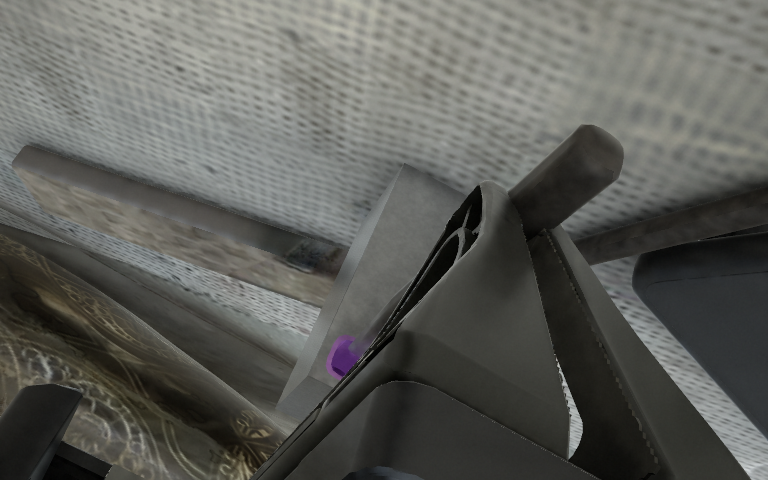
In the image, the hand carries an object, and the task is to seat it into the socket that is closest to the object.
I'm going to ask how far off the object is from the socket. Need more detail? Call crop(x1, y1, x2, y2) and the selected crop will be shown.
crop(300, 320, 400, 420)
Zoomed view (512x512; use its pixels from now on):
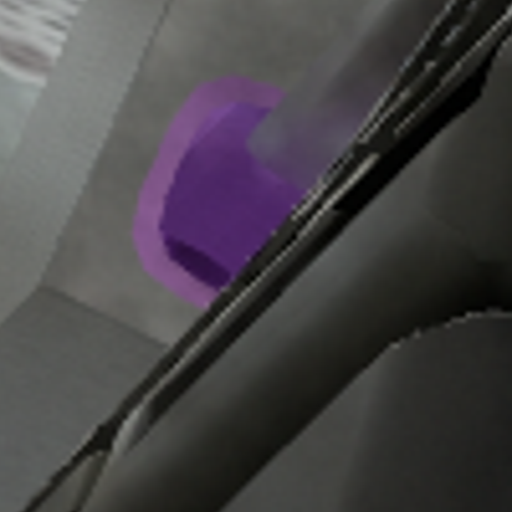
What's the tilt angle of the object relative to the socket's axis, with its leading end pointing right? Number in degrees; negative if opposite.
-7.7
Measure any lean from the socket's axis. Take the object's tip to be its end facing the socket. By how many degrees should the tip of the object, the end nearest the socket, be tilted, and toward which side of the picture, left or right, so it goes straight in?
7.7° to the right
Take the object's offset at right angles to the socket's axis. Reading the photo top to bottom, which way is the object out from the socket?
Toward the top
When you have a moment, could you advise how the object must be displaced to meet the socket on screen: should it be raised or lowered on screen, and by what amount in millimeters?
Lowered, 1 mm
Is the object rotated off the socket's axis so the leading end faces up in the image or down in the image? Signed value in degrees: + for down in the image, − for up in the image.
6.6
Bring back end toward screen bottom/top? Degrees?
Toward screen bottom, 6.6°
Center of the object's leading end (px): [307, 170]
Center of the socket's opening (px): [266, 209]
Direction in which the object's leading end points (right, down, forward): [-0.43, 0.46, 0.78]
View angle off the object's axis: 31.5°
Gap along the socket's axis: 3 mm
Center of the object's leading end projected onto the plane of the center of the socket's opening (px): [293, 182]
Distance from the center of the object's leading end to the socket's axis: 2 mm
